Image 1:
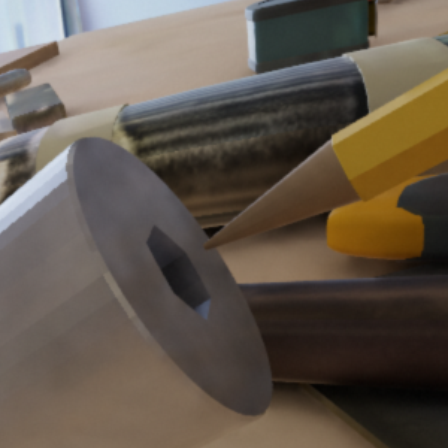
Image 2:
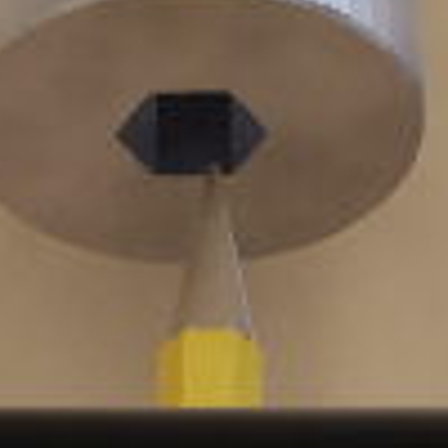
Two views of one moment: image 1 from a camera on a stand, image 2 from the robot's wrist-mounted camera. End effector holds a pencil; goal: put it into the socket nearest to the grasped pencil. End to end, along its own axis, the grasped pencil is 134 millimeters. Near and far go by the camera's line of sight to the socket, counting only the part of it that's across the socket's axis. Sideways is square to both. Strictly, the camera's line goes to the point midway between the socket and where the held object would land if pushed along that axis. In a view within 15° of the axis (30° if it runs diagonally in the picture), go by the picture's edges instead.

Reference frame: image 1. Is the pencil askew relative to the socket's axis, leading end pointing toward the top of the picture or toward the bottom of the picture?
up
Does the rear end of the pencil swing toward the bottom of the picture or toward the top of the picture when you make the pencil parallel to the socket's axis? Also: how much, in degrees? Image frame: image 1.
5° up
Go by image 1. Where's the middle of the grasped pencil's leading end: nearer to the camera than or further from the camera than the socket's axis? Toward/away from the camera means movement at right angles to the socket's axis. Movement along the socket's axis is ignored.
further
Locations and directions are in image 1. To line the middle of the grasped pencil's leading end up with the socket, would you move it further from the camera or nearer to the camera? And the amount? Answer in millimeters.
1.6 mm nearer
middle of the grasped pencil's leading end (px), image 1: [204, 247]
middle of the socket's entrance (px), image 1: [180, 271]
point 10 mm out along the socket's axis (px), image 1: [258, 219]
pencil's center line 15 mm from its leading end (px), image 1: [337, 174]
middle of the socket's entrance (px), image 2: [191, 134]
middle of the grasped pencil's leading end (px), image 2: [213, 166]
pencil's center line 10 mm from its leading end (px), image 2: [211, 279]
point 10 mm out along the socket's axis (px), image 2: [191, 239]
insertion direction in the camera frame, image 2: [-0.02, -0.71, 0.70]
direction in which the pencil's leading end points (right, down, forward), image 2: [-0.01, -0.77, 0.64]
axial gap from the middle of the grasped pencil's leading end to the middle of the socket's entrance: 3.4 mm
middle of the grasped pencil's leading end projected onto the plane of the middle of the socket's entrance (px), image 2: [213, 131]
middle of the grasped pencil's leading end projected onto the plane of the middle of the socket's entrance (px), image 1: [180, 263]
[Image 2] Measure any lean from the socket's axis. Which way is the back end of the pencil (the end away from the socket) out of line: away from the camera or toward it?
Away from the camera
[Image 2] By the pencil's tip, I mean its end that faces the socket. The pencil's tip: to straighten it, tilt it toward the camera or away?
Away, by 5°.
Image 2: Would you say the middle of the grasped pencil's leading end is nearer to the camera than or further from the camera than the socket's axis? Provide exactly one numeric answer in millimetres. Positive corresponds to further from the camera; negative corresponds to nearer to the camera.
-0.4
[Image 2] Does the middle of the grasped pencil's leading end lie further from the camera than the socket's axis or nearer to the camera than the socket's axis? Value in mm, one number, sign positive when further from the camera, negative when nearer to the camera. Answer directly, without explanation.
-0.4
